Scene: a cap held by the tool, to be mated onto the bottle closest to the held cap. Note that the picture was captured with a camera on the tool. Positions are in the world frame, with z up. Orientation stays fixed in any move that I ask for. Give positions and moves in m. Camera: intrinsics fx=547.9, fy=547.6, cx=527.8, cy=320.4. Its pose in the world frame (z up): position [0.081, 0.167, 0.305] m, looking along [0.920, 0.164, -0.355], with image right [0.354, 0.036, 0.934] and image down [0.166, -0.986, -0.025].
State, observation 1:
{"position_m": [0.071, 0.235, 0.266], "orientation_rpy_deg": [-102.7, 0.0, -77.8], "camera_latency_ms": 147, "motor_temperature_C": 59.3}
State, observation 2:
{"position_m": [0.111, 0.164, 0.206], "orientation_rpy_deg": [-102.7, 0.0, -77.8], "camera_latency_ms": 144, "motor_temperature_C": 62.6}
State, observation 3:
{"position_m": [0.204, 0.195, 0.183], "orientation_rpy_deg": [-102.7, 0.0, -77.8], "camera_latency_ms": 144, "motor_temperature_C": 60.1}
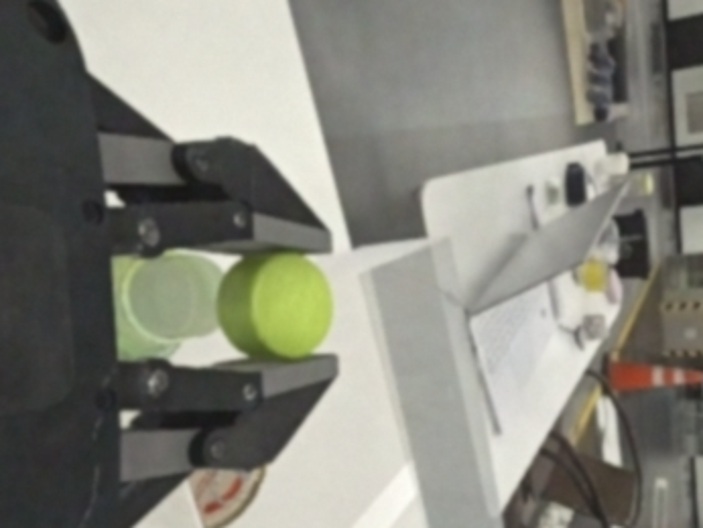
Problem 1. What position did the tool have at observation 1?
[0.071, 0.235, 0.266]
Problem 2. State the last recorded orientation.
[-102.7, 0.0, -77.8]
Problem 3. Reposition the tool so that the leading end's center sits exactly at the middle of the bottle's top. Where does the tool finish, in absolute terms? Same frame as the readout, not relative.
[0.205, 0.200, 0.154]
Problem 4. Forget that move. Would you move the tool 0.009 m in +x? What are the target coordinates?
[0.213, 0.195, 0.183]
